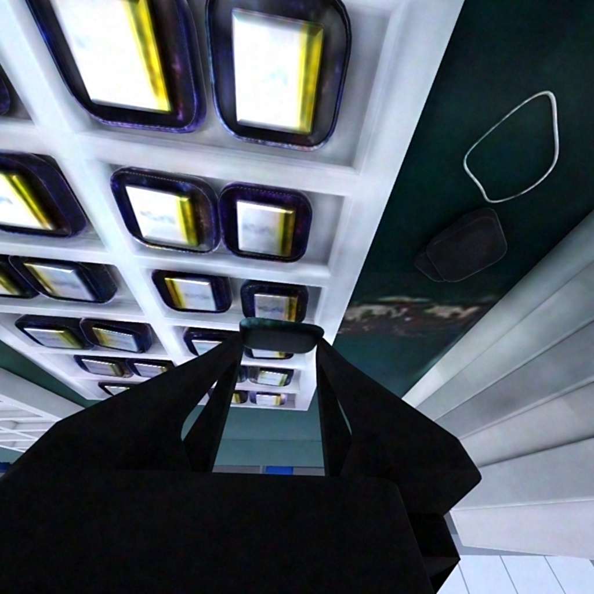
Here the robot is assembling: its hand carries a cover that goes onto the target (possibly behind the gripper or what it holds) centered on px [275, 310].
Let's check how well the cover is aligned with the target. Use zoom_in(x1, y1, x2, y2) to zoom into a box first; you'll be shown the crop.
zoom_in(220, 240, 360, 380)
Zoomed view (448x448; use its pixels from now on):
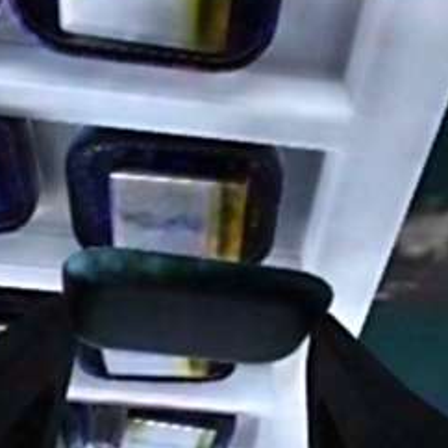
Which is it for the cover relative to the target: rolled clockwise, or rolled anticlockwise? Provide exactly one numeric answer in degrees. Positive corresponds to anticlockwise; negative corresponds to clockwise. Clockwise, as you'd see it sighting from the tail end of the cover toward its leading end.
-7.6
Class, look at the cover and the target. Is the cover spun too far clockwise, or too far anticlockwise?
clockwise
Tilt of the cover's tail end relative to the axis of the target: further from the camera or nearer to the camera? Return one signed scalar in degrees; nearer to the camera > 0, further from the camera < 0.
-13.7
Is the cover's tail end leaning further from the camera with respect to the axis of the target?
Yes
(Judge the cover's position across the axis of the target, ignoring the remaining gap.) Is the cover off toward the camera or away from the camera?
toward the camera
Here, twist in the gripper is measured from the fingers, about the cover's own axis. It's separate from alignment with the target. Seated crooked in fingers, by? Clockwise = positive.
+8.0°
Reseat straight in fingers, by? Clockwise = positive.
-8.0°
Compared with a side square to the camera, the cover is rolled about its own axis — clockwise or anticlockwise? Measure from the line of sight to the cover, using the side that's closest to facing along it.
Clockwise
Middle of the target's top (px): (176, 224)
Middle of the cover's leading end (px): (193, 306)
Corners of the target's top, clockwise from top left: (105, 173), (247, 183), (238, 269), (113, 261)
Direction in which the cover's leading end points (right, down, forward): [0.03, -0.82, 0.57]
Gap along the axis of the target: 27.4 mm
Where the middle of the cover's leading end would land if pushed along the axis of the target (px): (202, 203)
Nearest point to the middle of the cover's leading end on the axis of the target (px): (163, 328)
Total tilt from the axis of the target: 13.7 degrees
